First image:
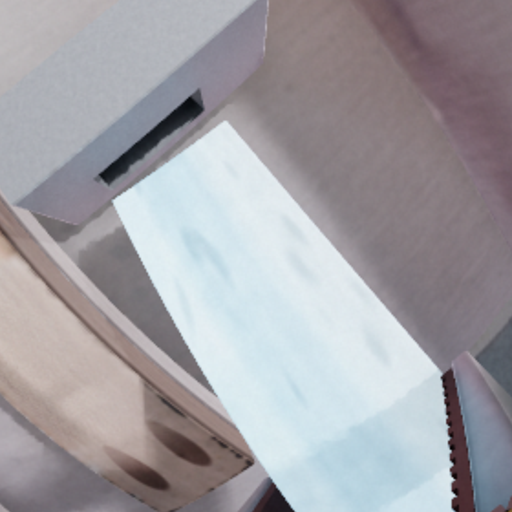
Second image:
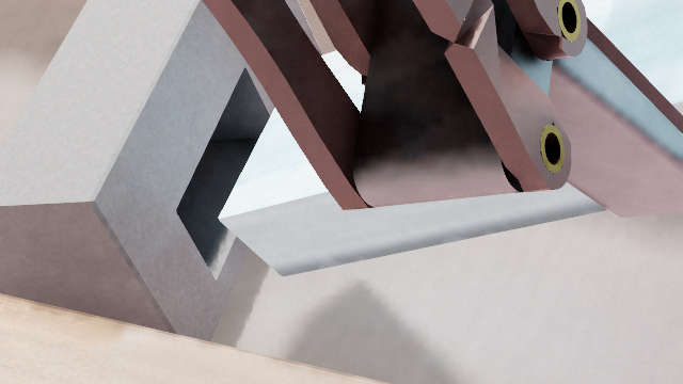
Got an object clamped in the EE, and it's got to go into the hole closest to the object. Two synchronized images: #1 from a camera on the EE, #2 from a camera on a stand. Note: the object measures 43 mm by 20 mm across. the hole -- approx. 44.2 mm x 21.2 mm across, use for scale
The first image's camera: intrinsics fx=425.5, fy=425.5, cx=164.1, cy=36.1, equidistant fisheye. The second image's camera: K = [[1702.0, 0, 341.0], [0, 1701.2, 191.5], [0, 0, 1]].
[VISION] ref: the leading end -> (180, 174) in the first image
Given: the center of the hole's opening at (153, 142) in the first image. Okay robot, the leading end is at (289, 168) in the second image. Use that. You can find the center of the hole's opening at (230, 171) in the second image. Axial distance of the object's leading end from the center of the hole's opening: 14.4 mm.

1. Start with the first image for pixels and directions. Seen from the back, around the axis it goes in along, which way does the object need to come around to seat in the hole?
Clockwise
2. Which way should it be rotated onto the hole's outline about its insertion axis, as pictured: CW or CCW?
CW
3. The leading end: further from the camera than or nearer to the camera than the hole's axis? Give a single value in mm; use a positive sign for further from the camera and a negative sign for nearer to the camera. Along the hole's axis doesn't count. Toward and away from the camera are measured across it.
-0.3
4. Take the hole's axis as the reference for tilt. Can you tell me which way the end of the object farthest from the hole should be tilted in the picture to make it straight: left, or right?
Right
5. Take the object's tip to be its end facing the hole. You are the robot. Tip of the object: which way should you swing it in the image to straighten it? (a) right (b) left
b
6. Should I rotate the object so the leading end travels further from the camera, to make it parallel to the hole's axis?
No
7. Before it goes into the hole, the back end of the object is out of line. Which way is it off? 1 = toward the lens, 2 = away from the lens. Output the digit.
1
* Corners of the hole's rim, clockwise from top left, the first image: (92, 179), (199, 87), (204, 110), (111, 190)
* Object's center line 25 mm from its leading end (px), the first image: (220, 233)
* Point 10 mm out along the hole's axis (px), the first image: (172, 164)
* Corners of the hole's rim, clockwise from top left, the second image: (245, 66), (280, 136), (216, 281), (175, 211)
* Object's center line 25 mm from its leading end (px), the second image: (371, 146)
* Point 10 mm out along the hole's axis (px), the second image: (272, 169)
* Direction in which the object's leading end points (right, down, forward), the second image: [-0.68, 0.17, 0.72]
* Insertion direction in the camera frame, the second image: [-0.90, 0.05, 0.44]
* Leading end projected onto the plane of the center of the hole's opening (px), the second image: (229, 172)
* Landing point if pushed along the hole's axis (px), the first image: (152, 143)
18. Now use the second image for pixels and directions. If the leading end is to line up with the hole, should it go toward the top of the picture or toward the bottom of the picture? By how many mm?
Up, 0.1 mm
